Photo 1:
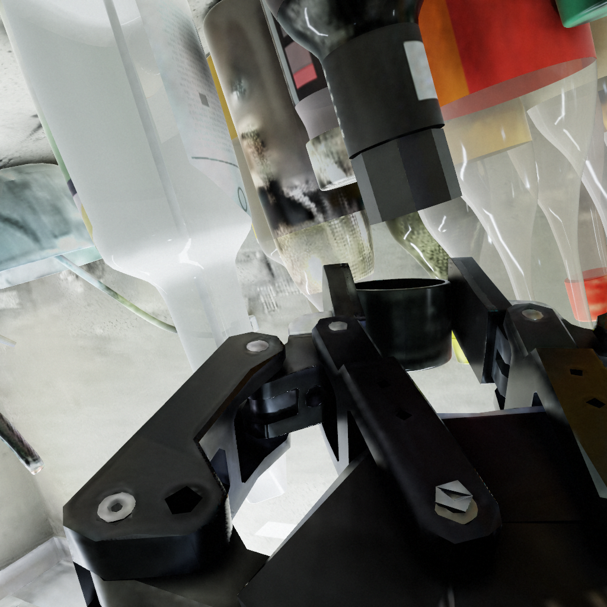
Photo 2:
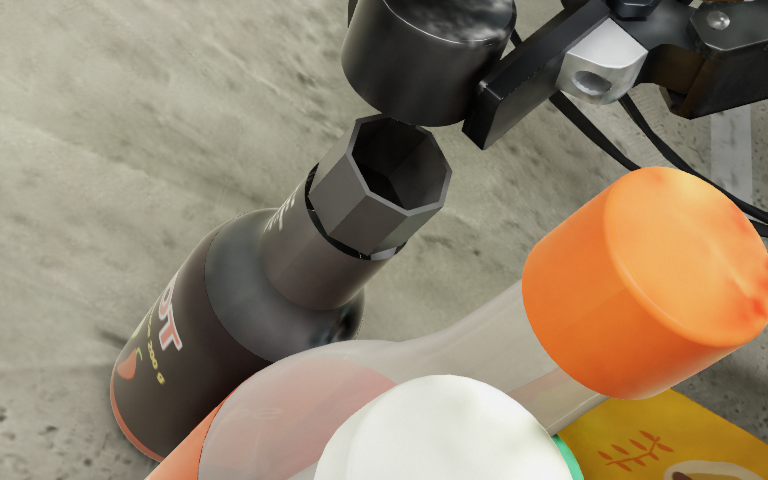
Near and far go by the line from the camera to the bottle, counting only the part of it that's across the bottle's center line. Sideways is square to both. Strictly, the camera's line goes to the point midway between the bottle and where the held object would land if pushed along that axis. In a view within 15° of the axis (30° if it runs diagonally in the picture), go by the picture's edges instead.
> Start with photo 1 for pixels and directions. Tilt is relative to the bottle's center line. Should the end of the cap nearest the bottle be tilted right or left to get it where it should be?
left
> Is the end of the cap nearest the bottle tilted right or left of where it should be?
right
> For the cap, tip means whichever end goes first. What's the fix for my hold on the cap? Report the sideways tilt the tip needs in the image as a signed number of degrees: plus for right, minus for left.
-14°
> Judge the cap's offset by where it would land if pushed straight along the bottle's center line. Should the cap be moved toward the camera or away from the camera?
away from the camera
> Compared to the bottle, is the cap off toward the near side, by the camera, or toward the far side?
Toward the near side, 3.4 mm.
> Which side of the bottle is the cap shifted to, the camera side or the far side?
The camera side, 3.4 mm.
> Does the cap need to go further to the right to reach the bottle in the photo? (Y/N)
Y
